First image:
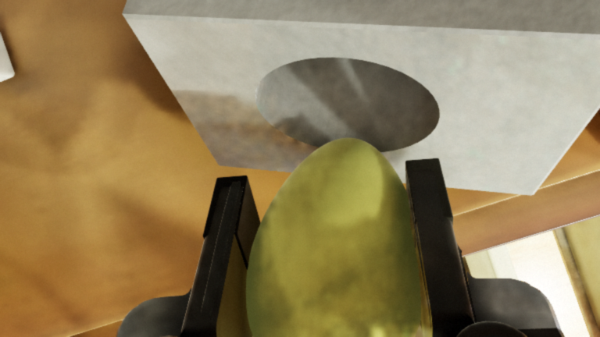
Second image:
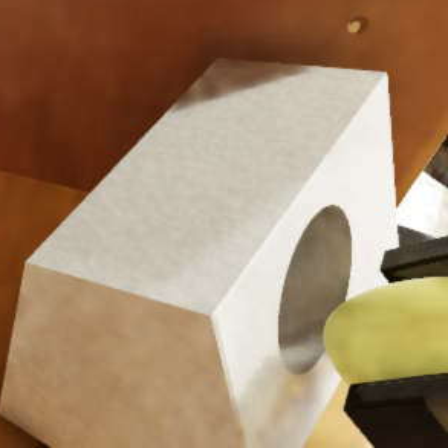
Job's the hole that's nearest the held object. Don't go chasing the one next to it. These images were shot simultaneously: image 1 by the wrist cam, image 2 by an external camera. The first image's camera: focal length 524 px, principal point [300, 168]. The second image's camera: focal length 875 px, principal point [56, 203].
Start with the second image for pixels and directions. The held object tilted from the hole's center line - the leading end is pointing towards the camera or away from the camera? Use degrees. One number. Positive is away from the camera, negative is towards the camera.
-0.4

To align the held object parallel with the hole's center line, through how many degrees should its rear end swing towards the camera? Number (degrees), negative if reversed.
0.4

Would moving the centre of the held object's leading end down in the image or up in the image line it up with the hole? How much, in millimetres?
7.7 mm up

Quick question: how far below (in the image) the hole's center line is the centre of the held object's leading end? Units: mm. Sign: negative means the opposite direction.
7.7

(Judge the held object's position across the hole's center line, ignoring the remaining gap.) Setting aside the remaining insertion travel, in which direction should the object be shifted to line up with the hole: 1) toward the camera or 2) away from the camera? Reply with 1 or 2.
1

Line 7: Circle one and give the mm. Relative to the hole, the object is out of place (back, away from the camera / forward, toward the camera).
Back, away from the camera, 10.3 mm
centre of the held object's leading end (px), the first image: [352, 141]
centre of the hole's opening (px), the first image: [345, 112]
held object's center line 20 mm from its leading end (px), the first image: [342, 223]
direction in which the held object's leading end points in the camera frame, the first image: [0.15, -0.91, 0.39]
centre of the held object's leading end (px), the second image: [326, 328]
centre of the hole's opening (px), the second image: [317, 290]
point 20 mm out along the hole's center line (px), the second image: [409, 313]
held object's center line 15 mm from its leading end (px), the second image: [391, 345]
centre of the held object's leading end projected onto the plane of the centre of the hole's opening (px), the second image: [325, 327]
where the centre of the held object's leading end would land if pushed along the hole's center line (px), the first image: [352, 140]
